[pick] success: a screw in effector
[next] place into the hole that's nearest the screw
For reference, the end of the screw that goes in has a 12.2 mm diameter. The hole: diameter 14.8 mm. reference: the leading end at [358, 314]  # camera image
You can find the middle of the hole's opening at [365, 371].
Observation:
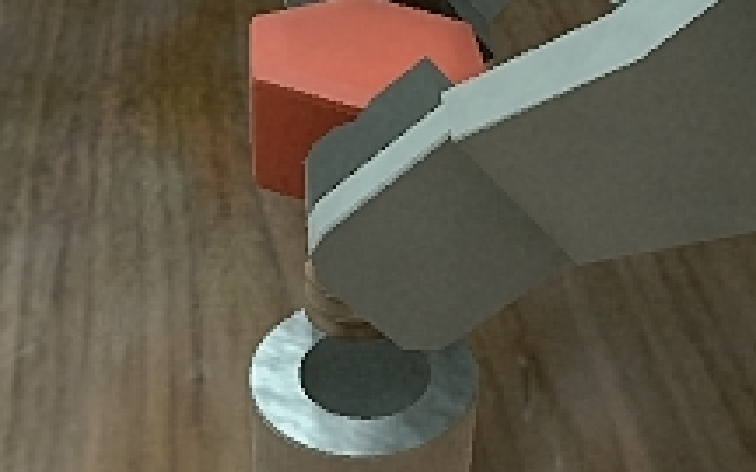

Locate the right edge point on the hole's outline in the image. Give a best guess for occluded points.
[431, 371]

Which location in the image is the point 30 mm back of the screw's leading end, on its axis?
[367, 84]

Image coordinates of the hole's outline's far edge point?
[366, 326]

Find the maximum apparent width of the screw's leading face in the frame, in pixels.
108 px

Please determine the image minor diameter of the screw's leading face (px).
65 px

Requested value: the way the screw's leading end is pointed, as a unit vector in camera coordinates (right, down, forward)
[-0.15, 0.81, 0.57]

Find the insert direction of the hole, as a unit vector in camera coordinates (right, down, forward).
[-0.14, 0.76, 0.63]

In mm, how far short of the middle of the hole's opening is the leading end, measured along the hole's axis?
3.0 mm

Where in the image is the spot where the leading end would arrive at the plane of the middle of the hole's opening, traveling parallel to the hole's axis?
[358, 333]

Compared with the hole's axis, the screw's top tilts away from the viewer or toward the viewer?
Away

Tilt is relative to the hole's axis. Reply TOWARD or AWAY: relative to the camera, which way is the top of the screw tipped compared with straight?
AWAY

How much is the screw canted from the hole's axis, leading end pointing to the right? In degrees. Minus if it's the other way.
-1

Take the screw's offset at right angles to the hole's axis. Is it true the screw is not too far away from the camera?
No

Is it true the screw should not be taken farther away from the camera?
Yes
